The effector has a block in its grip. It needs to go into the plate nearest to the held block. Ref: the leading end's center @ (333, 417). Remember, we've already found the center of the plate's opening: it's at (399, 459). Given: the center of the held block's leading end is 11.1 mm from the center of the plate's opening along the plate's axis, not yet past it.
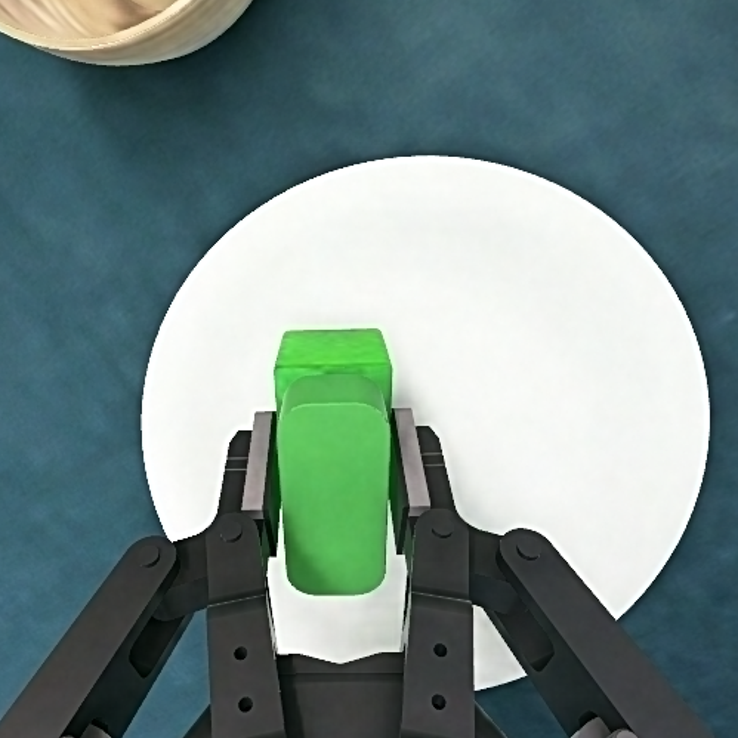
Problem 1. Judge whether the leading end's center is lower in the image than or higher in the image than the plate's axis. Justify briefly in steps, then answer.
Leading end at (333, 417), plate at (399, 459)
Gap along the axis ≈ 11.1 mm
Pushed straight in, it lands at (338, 411)
Its miss has a component of 45.3 px toward the top of the picture
Scale that way ≈ 2.58 px/mm
Offset = 45.3 / 2.58 = 17.6 mm
=> Higher
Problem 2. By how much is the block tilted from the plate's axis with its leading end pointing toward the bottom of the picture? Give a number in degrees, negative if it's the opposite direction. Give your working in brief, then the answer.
Leading end at (333, 417)
50 mm back along its center line: (334, 494)
If it were straight, that would be at (304, 456)
The difference has a component of 38.8 px toward the bottom of the picture
At about 3.54 px/mm, that's 38.8 / 3.54 = 11.0 mm
Its back end leans asin(11.0 / 50) = 13° that way, so its leading end points toward the top of the picture
=> -13
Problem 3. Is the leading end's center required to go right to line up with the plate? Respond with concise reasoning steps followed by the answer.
Leading end at (333, 417), plate at (399, 459)
Gap along the axis ≈ 11.1 mm
Pushed straight in, it lands at (338, 411)
Its miss has a component of 62.7 px left
Scale that way ≈ 2.66 px/mm
Offset = 62.7 / 2.66 = 23.6 mm
=> Yes
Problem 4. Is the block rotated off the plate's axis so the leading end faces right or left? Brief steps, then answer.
Leading end at (333, 417)
50 mm back along its center line: (334, 494)
If it were straight, that would be at (304, 456)
The difference has a component of 28.8 px right
At about 3.67 px/mm, that's 28.8 / 3.67 = 7.8 mm
Its back end leans asin(7.8 / 50) = 9° that way, so its leading end points left
=> Left
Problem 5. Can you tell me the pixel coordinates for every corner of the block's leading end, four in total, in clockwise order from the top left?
(282, 329), (381, 327), (377, 493), (292, 494)
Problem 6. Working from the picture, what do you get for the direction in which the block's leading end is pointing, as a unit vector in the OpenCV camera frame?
[0.02, -0.44, 0.90]
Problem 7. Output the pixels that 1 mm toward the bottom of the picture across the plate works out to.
2.6
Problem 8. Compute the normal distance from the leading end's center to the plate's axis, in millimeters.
29.4 mm
